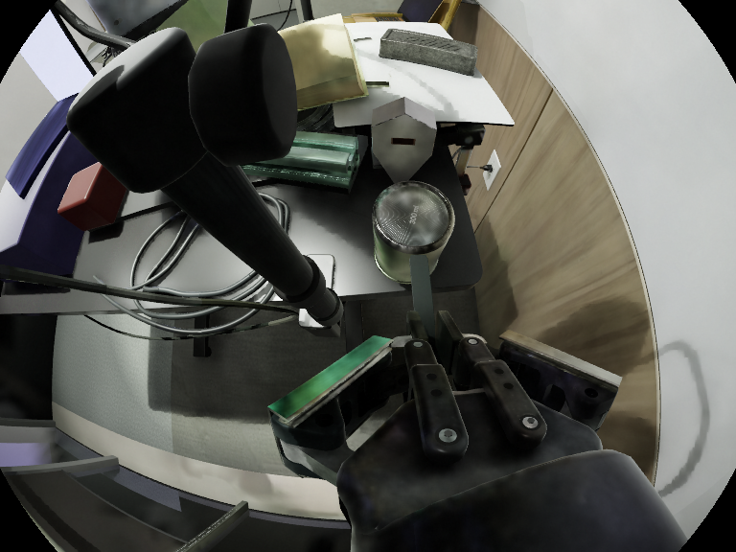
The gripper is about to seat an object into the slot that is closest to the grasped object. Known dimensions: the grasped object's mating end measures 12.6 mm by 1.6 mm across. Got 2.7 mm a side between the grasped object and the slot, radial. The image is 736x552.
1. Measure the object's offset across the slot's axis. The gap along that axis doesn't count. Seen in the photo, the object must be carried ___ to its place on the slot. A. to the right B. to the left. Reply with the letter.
B
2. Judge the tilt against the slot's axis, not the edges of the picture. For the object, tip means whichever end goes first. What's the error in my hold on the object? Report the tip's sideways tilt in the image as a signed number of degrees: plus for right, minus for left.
-5°
